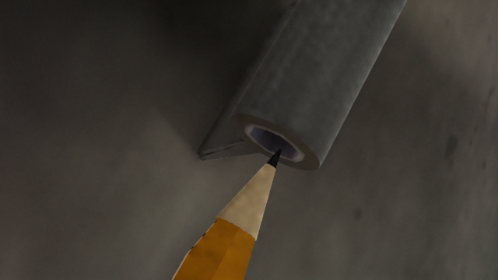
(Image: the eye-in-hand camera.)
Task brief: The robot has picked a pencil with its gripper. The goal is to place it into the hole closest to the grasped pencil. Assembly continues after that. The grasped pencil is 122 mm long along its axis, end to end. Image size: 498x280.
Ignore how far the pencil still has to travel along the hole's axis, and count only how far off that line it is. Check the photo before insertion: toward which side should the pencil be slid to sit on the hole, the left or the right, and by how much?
The left, 1.1 mm
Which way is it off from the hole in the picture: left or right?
Right
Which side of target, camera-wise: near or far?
Near.
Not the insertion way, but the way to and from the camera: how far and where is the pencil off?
2.2 mm too close to the camera
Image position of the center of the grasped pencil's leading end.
x=280, y=149
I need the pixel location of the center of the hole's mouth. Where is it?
x=273, y=143
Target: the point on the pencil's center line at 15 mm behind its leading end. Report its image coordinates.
x=218, y=260
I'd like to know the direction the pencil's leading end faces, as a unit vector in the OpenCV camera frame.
[0.48, -0.83, 0.29]
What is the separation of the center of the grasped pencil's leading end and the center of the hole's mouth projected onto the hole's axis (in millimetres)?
1.0 mm
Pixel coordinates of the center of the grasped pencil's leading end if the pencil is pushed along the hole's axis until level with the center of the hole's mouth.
x=284, y=142
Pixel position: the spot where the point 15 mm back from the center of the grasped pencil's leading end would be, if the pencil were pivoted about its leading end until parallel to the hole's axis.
x=218, y=260
